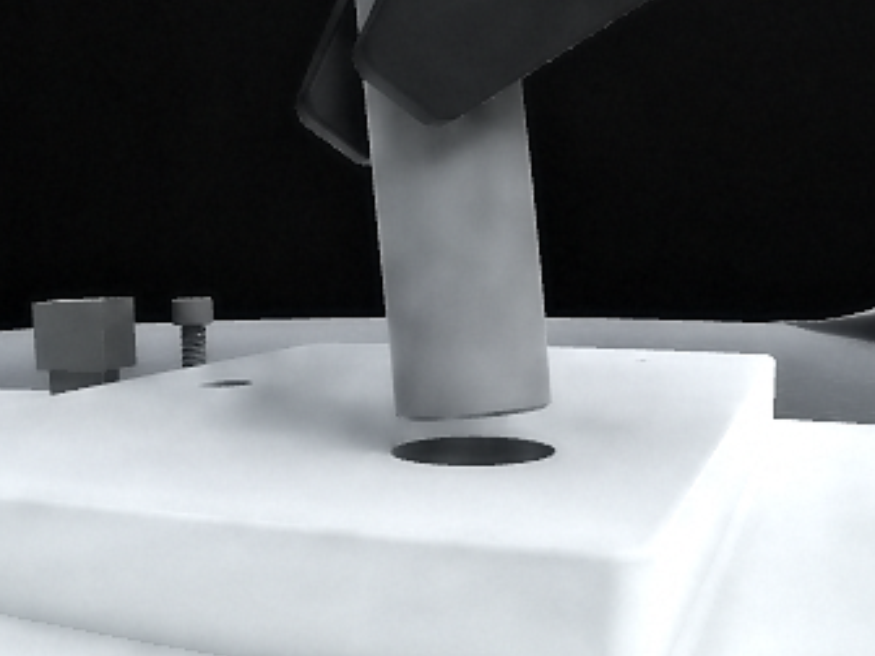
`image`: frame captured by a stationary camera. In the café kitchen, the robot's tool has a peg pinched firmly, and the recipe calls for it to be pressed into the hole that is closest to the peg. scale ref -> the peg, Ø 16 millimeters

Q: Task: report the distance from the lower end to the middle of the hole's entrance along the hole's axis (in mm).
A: 3.9
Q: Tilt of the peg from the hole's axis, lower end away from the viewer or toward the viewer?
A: Toward
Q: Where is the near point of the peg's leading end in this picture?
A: (473, 419)
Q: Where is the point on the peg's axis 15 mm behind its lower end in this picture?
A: (460, 265)
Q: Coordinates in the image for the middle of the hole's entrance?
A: (472, 449)
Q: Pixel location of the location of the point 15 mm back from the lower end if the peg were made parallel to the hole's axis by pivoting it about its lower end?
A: (471, 264)
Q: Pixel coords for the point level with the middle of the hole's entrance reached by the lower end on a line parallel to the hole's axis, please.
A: (474, 449)
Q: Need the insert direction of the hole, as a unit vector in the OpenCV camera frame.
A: [0.03, 0.98, 0.20]
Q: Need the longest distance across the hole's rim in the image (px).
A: 164
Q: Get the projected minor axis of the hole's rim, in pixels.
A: 30
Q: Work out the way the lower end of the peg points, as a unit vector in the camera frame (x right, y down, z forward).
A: [0.09, 0.99, 0.14]
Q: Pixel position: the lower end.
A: (473, 411)
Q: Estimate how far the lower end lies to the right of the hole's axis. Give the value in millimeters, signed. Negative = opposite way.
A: 0.1
